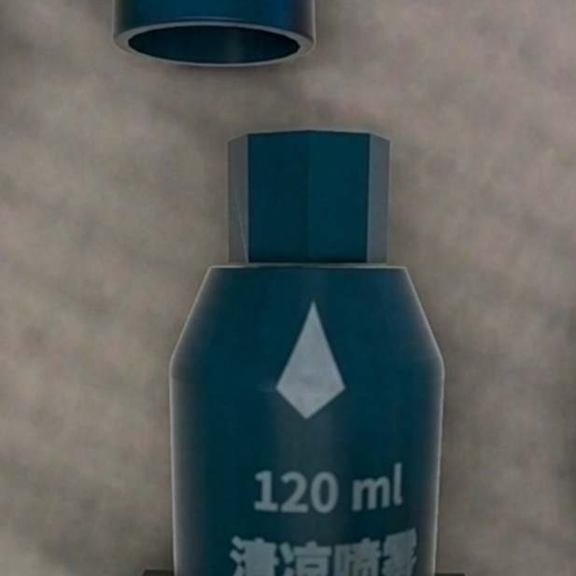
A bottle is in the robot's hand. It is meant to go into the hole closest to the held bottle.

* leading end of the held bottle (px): (308, 141)
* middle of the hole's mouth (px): (214, 46)
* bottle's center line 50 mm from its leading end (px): (304, 474)
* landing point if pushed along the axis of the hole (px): (310, 43)
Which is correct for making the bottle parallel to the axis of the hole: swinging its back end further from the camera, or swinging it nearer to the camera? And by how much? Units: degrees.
0°
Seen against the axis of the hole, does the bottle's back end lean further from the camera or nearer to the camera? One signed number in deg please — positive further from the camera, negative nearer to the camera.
0
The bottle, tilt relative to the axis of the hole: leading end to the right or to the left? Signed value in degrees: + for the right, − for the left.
-1
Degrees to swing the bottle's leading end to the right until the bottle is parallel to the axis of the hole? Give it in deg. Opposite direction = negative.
+1
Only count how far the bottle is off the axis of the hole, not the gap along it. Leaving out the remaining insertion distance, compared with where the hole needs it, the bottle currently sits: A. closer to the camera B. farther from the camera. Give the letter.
A
